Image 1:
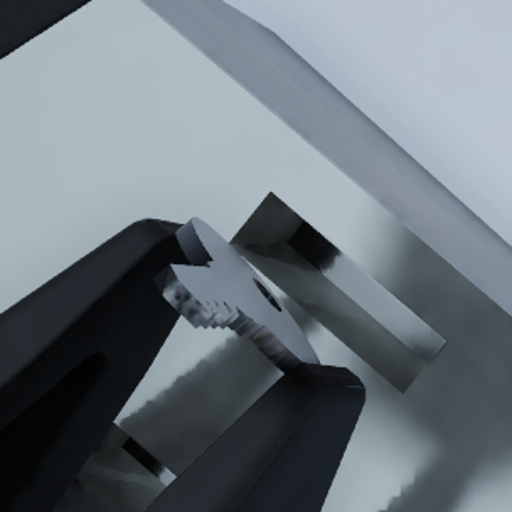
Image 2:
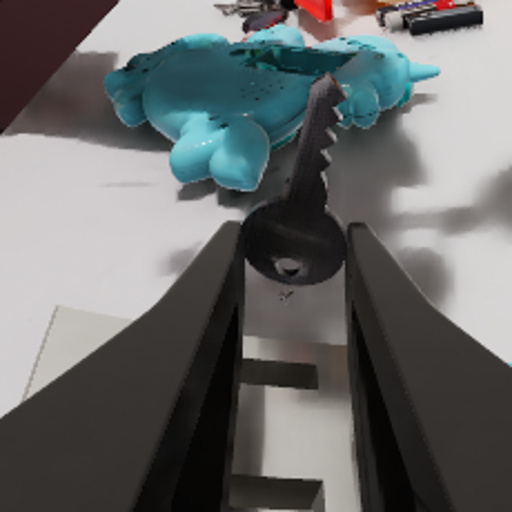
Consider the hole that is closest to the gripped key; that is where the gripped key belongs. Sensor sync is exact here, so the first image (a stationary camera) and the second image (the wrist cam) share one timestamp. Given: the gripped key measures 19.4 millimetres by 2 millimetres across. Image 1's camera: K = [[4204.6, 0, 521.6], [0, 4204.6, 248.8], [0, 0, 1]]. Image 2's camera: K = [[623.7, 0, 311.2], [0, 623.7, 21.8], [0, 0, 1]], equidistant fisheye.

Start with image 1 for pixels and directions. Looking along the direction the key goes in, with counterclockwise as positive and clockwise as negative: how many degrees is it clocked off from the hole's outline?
-11°
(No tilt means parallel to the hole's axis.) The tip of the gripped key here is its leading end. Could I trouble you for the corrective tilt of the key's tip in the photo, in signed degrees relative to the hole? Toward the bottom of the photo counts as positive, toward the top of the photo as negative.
-2°
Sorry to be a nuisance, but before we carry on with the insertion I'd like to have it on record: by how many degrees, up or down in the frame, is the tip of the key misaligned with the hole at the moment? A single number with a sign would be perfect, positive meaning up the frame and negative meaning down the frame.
-2°
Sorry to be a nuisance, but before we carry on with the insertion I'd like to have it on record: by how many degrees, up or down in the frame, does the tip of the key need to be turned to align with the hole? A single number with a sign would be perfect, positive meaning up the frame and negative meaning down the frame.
+2°
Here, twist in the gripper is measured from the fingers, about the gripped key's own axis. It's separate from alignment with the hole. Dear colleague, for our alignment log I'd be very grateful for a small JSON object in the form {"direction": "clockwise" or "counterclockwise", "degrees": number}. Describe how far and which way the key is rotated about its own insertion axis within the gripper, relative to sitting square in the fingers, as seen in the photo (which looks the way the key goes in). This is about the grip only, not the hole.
{"direction": "clockwise", "degrees": 9}
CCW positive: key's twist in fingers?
-9°
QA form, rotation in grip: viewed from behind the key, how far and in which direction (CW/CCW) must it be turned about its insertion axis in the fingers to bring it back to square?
9° CCW
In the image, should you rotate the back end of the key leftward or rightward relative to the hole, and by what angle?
Leftward, 3°
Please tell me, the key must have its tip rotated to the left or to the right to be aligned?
To the right.
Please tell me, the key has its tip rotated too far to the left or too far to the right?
Too far to the left.
